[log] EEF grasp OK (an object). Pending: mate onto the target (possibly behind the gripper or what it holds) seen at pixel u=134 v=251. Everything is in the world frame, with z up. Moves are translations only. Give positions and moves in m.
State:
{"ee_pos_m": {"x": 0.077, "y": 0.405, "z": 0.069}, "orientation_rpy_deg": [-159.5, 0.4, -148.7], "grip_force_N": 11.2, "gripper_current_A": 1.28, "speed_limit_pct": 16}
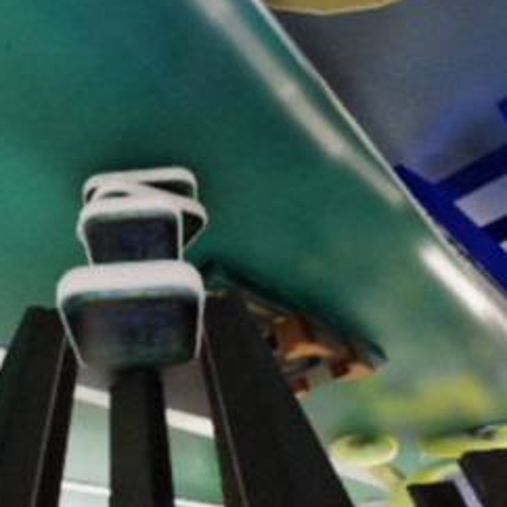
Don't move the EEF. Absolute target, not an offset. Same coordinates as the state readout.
{"x": 0.077, "y": 0.405, "z": 0.069}
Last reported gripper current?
1.28 A
